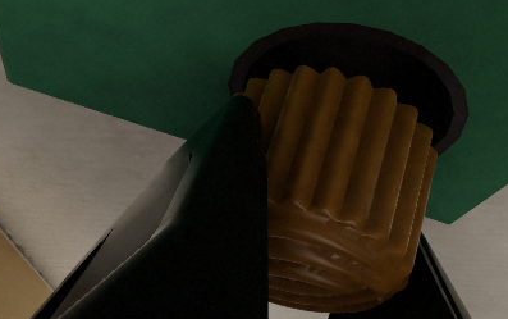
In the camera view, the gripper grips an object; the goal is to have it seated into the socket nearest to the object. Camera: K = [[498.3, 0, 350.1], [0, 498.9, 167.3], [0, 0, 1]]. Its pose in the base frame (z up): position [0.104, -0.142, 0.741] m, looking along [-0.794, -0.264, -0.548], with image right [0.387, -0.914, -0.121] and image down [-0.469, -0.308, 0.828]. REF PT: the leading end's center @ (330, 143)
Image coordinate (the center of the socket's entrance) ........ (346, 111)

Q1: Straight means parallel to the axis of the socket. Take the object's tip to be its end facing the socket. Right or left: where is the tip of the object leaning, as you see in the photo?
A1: right

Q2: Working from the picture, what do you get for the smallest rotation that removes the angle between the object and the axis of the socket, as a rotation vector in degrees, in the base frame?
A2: [6, -5, 0]

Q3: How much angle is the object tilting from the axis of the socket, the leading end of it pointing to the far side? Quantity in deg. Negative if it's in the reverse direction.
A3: 6.3

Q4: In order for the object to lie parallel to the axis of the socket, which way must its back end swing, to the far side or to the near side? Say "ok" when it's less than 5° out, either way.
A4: Far side

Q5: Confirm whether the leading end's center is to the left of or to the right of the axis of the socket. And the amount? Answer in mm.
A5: Left, 1.5 mm

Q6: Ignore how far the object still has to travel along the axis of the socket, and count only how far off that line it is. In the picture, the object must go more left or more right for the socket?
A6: More right

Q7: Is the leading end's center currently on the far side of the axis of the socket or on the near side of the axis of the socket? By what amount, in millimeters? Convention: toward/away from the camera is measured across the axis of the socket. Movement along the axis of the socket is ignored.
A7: Far side, 0.5 mm

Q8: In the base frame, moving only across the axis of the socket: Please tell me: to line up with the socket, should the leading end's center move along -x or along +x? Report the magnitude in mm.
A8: +x, 0.9 mm

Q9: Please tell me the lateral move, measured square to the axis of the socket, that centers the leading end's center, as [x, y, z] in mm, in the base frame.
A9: [0.9, -1.3, 0.0]

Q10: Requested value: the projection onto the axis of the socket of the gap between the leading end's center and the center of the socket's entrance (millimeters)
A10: 5.9 mm

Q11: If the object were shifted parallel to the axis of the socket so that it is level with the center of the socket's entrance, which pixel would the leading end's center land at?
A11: (336, 111)

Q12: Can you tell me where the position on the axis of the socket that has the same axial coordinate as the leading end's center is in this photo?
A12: (341, 143)
